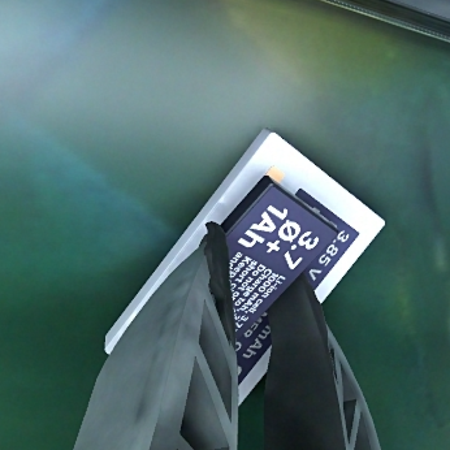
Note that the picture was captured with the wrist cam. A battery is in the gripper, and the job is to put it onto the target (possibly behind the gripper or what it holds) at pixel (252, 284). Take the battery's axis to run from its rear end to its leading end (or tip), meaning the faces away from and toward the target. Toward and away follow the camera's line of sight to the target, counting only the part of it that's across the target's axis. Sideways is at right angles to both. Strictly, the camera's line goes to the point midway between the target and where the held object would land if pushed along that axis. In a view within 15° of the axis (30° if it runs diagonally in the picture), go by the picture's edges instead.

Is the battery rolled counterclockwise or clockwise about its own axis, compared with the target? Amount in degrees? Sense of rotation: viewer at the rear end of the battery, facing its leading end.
Clockwise, 1 degree

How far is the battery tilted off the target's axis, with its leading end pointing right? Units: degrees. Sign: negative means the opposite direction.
-1

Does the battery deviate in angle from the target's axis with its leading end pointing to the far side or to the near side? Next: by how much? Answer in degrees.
Near side, 16 degrees

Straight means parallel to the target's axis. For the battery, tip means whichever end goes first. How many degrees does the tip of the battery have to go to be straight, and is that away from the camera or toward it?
16°, away from the camera

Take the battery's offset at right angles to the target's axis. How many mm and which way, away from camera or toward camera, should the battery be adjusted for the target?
12.1 mm away from the camera.

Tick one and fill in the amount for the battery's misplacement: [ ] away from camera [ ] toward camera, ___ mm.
Toward camera, 12.1 mm

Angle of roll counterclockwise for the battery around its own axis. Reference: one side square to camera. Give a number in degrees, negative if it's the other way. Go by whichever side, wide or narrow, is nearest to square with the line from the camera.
24

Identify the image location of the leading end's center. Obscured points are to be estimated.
(242, 264)

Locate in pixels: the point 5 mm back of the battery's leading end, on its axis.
(248, 275)

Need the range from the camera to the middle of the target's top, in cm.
15.7 cm

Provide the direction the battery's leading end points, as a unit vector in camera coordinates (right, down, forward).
[-0.40, -0.52, 0.76]

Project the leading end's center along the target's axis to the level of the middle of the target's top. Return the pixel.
(237, 254)
